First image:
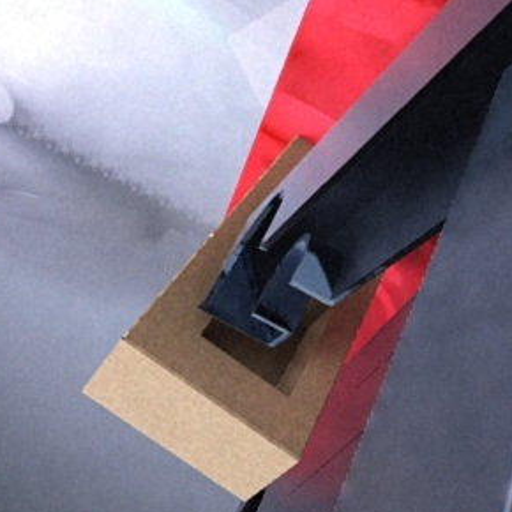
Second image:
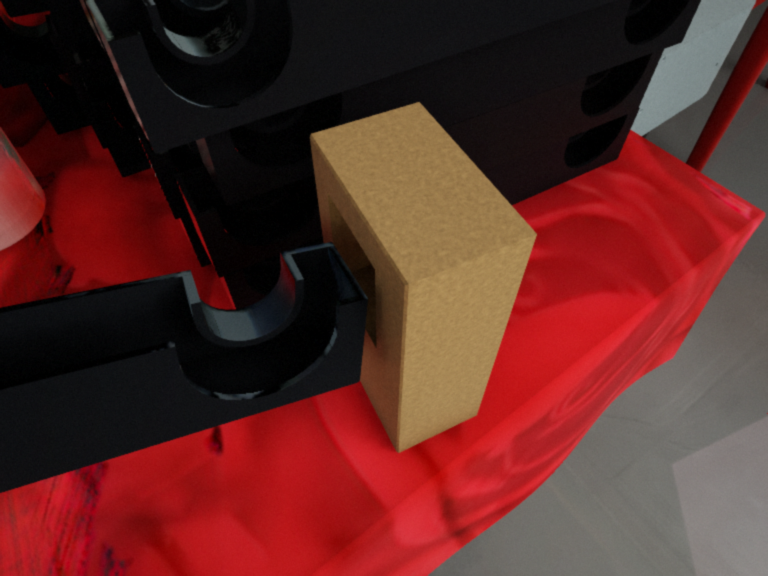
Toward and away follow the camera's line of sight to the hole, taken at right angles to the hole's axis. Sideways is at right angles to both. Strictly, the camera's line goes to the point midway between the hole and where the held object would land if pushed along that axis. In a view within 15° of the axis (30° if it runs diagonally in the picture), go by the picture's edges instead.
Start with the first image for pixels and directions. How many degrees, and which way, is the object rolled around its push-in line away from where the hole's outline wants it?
8° counterclockwise.
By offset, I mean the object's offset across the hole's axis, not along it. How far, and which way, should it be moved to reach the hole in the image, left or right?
10.1 mm right
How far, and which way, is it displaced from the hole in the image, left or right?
10.1 mm left
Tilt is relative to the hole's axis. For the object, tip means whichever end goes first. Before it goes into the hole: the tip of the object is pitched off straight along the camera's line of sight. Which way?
Away from the lens
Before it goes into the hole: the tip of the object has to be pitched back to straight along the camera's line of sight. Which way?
Toward the lens
